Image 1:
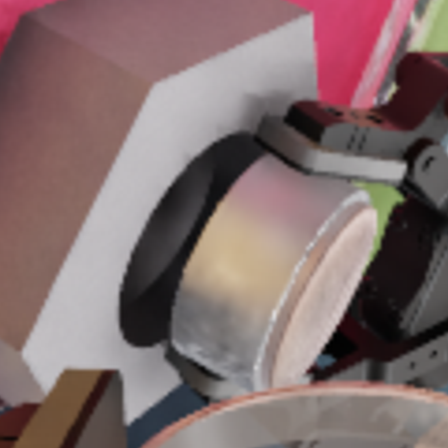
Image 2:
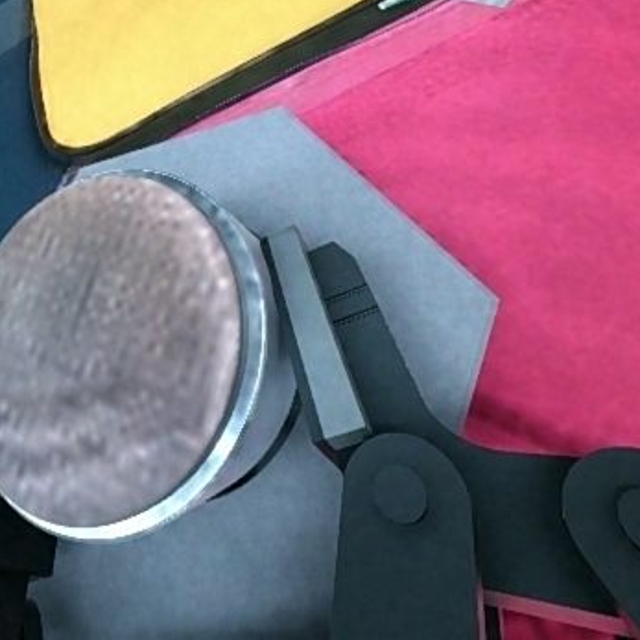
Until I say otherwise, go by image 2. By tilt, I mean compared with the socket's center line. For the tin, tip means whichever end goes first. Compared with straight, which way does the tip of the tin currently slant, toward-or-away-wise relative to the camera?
Away from the camera
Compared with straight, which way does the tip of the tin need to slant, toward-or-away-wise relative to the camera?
Toward the camera
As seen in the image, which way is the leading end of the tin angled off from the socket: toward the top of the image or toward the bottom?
top
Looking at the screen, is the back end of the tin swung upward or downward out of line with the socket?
downward
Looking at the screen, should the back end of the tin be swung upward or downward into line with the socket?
upward
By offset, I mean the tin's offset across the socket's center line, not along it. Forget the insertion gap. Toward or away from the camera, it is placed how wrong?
Too much toward the camera
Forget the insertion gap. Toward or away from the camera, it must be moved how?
Away from the camera
